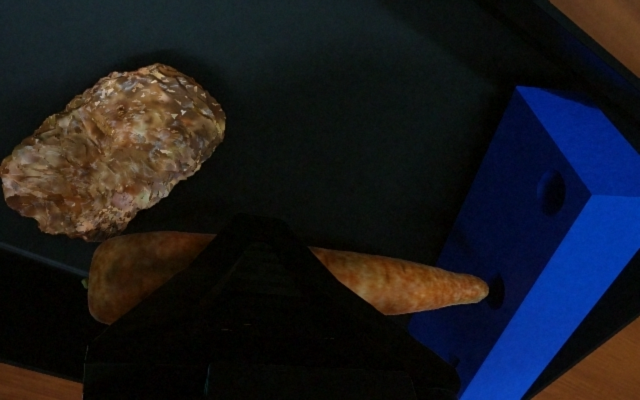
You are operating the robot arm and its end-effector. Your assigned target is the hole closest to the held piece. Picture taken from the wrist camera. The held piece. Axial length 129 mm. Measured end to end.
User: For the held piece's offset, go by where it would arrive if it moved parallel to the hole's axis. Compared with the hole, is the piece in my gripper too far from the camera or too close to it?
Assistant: It's too far from the camera.
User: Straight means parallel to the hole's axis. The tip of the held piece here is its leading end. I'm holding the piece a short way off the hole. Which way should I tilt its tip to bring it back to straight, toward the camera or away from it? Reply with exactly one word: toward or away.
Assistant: toward
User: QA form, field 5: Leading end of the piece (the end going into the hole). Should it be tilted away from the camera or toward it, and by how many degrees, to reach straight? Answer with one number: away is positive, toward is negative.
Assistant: -6°
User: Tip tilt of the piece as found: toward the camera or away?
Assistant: As found, the tip is tilted 6° away from the camera.
